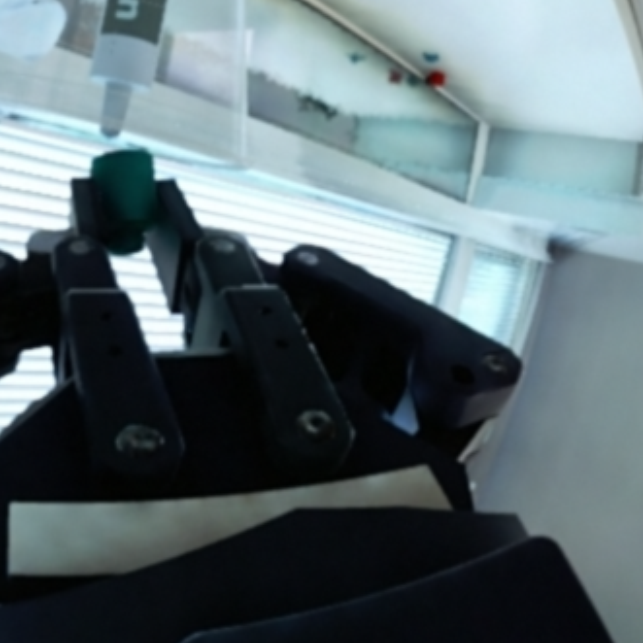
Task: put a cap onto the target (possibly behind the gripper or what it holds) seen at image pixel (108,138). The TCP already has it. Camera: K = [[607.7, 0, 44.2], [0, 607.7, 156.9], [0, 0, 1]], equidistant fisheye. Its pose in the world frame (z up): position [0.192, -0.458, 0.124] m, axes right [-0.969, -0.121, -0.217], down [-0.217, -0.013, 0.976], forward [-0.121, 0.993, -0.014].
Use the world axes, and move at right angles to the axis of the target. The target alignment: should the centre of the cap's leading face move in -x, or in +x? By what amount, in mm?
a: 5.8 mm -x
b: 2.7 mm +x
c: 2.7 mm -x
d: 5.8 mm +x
d
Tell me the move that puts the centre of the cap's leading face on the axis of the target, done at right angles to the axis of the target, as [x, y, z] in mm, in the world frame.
[5.8, -3.7, 0.0]
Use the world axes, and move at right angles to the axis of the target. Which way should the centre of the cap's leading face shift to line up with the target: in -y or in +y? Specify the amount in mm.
Hard to tell from this view: probably between 6.0 mm -y and 4.0 mm +y. I'd look again from closer, or from another side.
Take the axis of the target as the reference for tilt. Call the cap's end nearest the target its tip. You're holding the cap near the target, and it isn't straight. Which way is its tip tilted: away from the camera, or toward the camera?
away
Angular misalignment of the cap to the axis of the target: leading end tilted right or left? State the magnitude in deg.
Left, 13.8°
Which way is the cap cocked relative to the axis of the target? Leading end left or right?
Left
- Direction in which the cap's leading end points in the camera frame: [0.00, -0.94, 0.34]
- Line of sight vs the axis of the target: 86.2°
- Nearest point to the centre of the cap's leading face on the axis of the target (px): (104, 154)
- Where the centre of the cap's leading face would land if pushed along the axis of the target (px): (124, 143)
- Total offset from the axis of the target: 6.9 mm
